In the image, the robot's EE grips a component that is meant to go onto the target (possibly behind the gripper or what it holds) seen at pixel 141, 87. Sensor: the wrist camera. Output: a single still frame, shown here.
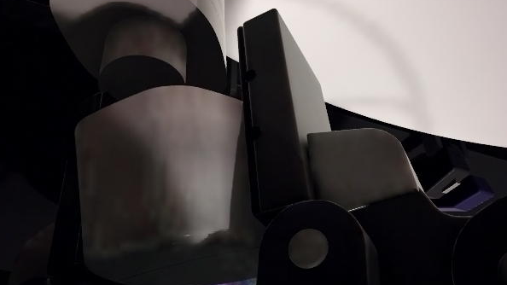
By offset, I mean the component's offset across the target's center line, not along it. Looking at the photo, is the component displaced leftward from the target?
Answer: No

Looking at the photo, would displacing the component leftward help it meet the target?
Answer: Yes

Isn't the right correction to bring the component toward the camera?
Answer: No

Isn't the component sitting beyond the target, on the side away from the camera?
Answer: No

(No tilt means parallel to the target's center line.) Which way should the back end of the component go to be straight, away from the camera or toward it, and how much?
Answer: Toward the camera, 12 degrees.

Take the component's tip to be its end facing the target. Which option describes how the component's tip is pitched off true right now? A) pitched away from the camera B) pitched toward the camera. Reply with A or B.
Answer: B

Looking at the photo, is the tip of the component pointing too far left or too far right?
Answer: It's pointing too far left.
